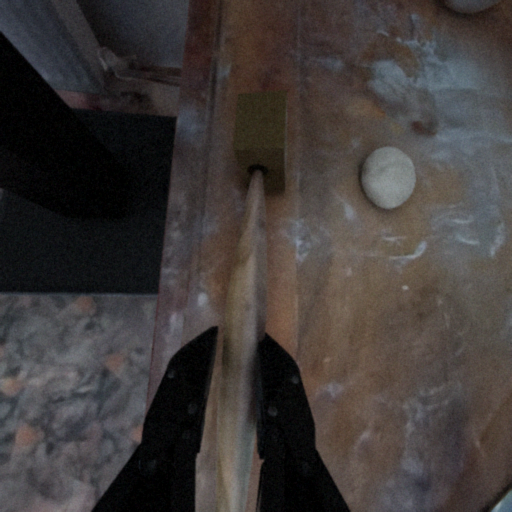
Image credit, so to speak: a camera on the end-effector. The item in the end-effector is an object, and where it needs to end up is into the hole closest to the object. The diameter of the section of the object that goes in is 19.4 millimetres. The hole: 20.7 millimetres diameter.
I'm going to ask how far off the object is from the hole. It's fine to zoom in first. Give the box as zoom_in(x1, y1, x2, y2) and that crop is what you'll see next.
zoom_in(190, 150, 290, 250)
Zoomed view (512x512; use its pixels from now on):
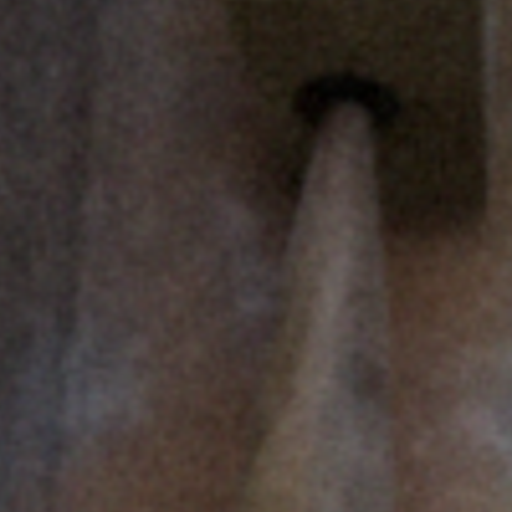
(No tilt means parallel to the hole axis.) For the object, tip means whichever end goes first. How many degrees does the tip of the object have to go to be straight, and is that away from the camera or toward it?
3°, toward the camera
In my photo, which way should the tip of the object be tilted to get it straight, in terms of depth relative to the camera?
Toward the camera
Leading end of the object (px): (347, 109)
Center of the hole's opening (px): (347, 107)
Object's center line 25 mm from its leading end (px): (336, 231)
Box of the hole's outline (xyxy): [291, 73, 402, 138]
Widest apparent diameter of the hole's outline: 111 px
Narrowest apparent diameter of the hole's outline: 64 px
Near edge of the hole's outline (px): (349, 73)
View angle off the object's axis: 54°
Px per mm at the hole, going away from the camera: 3.1
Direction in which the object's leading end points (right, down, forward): [0.07, -0.97, 0.23]
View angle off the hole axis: 58°
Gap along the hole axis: 2.0 mm
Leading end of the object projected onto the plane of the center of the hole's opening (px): (347, 99)
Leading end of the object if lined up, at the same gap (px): (346, 117)
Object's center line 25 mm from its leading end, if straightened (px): (337, 235)
